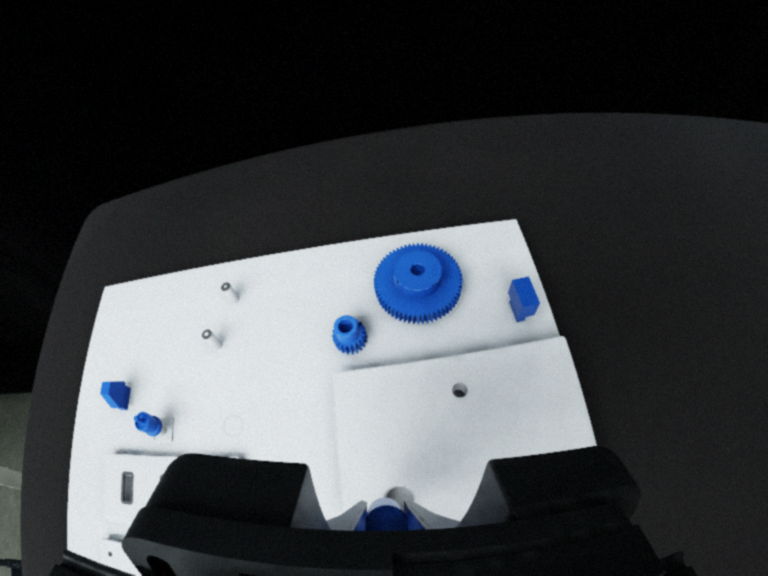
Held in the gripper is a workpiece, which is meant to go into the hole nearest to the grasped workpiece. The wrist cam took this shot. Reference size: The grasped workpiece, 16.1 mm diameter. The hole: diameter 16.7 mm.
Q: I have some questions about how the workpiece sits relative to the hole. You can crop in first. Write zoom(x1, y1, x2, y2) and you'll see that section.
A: zoom(320, 460, 420, 560)
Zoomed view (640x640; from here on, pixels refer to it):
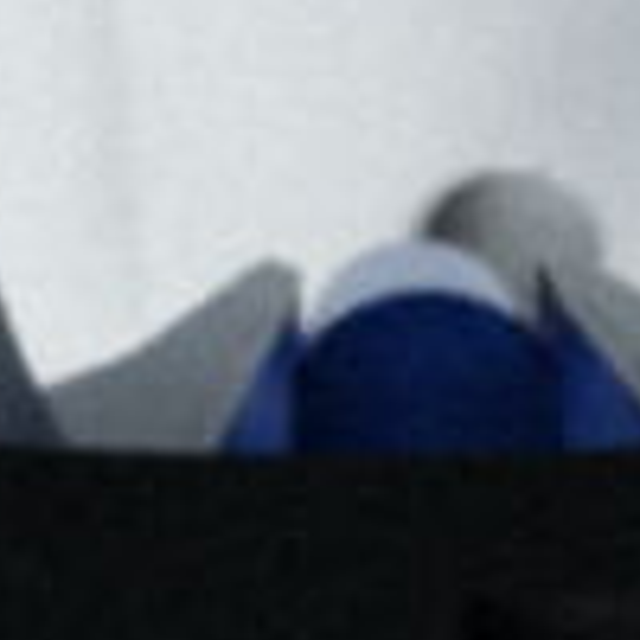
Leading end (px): [413, 340]
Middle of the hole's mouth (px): [503, 254]
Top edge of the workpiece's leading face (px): [413, 239]
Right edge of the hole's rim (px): [603, 252]
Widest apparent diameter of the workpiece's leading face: 214 px
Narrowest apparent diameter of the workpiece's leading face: 200 px
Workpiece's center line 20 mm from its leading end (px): [417, 369]
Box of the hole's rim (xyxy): [405, 160, 603, 348]
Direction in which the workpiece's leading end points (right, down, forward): [-0.01, 0.46, 0.89]
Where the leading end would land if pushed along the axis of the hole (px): [440, 336]
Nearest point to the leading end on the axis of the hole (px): [483, 248]
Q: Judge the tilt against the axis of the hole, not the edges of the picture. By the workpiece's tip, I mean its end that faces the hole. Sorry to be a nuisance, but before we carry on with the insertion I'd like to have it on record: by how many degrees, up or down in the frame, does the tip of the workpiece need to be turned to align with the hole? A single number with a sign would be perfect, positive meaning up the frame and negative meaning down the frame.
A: -5°
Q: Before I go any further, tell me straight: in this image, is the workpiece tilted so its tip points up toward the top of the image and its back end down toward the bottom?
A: Yes
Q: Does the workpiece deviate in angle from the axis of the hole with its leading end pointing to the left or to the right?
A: Left
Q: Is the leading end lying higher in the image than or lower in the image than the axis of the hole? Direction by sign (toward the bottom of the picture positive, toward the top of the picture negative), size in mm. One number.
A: 7.3
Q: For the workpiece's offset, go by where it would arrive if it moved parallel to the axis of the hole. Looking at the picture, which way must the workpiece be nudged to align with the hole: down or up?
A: Up
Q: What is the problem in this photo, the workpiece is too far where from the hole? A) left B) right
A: A
